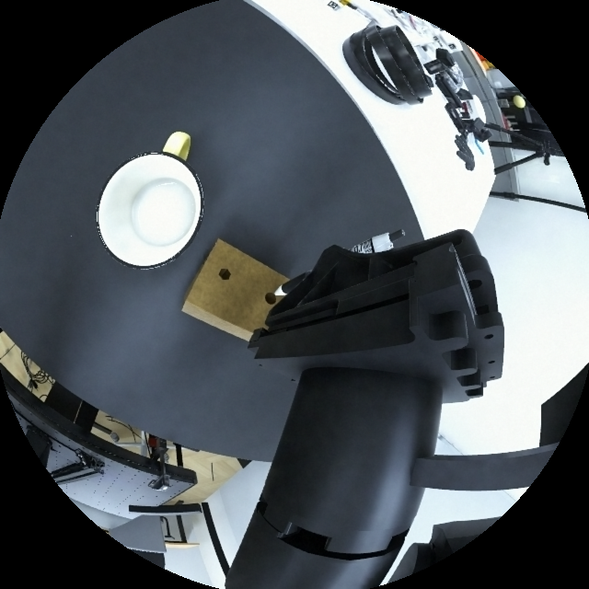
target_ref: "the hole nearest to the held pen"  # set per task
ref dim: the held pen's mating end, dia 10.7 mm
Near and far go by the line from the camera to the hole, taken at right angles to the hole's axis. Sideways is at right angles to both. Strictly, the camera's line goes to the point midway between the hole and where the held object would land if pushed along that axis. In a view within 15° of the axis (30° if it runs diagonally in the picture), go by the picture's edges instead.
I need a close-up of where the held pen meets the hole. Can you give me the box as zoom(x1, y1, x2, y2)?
zoom(240, 240, 340, 340)
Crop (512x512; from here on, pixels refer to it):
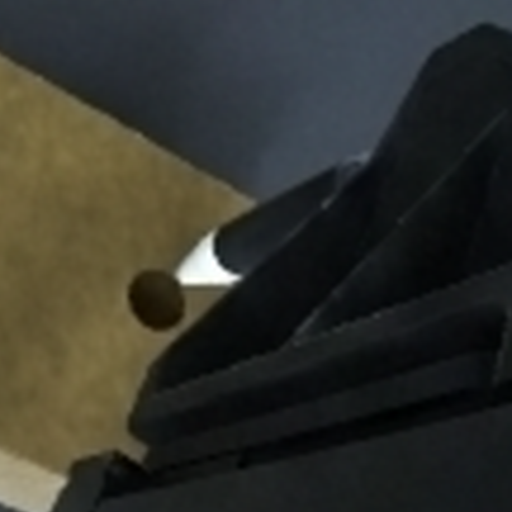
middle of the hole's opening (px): [157, 299]
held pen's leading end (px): [185, 275]
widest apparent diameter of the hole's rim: 64 px
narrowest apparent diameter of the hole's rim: 54 px
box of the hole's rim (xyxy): [128, 269, 184, 331]
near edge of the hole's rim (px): [132, 313]
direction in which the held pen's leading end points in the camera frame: [-0.58, 0.25, 0.77]
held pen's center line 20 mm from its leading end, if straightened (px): [239, 245]
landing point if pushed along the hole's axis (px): [166, 285]
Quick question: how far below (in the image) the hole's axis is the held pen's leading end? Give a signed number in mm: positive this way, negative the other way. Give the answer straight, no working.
-2
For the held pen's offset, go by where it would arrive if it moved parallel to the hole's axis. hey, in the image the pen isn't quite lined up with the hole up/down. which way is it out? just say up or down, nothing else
up
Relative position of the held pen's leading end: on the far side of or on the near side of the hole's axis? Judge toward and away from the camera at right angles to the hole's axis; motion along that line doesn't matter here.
far side
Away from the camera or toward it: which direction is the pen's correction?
Toward the camera.
